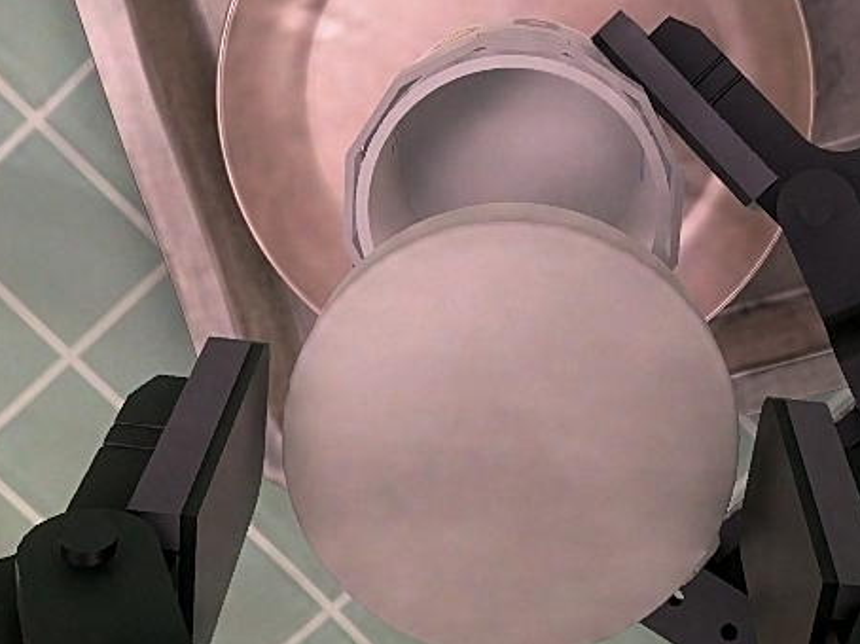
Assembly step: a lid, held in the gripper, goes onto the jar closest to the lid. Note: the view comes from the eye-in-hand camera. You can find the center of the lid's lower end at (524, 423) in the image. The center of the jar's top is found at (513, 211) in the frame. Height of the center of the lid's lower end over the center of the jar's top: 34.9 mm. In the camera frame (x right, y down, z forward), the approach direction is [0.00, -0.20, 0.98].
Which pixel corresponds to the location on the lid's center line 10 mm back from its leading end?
(524, 452)
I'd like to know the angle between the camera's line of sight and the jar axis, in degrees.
14 degrees
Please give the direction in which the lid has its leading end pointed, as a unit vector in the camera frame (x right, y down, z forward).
[0.00, -0.15, 0.99]
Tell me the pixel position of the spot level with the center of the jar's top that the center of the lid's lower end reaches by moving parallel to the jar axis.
(525, 330)
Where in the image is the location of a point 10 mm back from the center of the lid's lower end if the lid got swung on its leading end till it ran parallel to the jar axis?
(524, 456)
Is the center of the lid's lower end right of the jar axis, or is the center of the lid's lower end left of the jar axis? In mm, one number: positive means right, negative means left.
2.3
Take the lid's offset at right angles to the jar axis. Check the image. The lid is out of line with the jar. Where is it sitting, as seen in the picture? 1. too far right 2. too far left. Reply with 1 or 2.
1
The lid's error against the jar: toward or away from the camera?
Away
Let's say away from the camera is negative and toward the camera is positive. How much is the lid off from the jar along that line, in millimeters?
-18.1 mm
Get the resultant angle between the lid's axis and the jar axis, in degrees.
3 degrees
